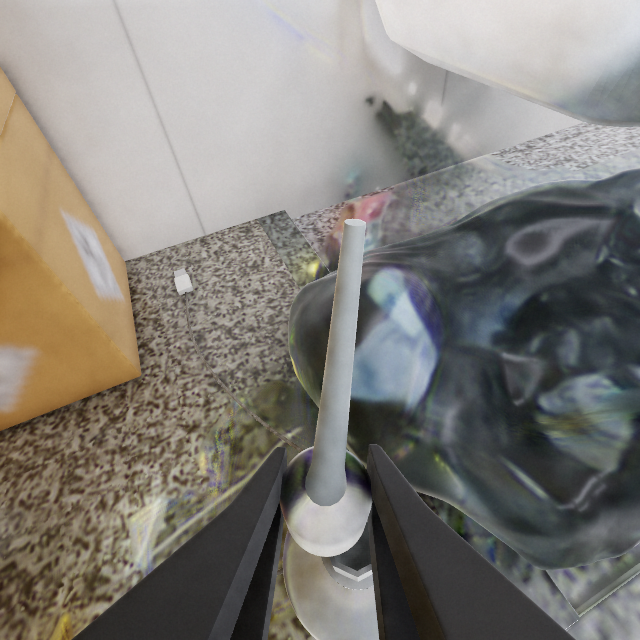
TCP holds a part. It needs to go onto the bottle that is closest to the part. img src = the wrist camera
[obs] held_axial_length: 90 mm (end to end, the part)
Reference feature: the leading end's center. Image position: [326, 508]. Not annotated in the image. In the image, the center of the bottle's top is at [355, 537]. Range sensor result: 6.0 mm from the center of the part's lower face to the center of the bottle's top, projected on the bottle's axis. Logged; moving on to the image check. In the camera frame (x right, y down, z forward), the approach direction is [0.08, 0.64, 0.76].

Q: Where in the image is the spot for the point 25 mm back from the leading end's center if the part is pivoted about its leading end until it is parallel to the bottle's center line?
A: [319, 483]
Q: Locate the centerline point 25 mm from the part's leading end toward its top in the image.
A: [325, 482]
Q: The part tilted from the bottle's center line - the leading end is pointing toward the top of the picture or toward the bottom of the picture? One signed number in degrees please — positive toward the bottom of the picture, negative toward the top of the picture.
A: 0.7
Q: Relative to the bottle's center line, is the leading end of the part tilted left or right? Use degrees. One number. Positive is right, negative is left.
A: -3.9
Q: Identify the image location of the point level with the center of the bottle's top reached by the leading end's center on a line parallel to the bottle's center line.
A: [327, 512]
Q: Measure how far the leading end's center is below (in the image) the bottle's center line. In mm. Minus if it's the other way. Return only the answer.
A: -7
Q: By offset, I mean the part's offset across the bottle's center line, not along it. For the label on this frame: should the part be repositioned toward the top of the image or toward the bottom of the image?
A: Bottom
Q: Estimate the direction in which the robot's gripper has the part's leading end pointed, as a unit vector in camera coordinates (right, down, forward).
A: [0.01, 0.66, 0.75]
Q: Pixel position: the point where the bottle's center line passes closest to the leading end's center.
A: [354, 533]
